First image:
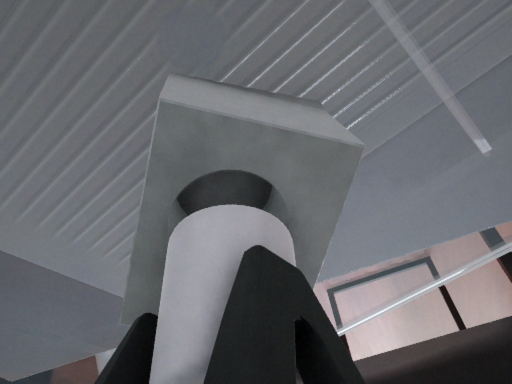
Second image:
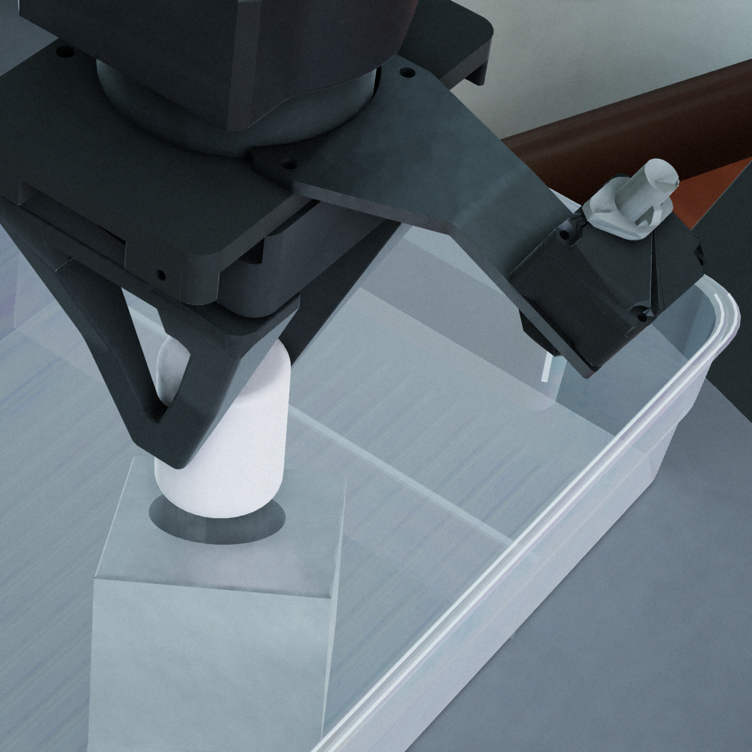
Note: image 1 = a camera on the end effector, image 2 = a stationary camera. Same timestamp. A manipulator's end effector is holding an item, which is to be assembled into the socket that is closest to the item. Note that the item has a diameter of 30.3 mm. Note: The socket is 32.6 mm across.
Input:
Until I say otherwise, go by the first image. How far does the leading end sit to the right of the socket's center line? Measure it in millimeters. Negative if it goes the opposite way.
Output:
0
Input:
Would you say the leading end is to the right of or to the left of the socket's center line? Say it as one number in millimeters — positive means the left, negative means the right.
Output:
0
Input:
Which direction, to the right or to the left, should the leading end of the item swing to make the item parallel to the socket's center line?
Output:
Left
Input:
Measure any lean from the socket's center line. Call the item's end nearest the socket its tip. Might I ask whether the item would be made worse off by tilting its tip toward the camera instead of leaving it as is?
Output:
Yes
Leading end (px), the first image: (231, 244)
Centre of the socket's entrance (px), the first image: (229, 226)
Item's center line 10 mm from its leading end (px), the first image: (231, 278)
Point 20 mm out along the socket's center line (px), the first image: (234, 267)
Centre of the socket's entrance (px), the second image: (217, 514)
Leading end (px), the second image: (218, 475)
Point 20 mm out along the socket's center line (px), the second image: (221, 437)
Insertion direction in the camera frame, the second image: [-0.07, 0.92, 0.38]
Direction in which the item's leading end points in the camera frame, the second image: [-0.08, 0.73, 0.68]
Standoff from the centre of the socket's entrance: 10 mm
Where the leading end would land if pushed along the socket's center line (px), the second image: (216, 513)
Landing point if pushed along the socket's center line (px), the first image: (228, 226)
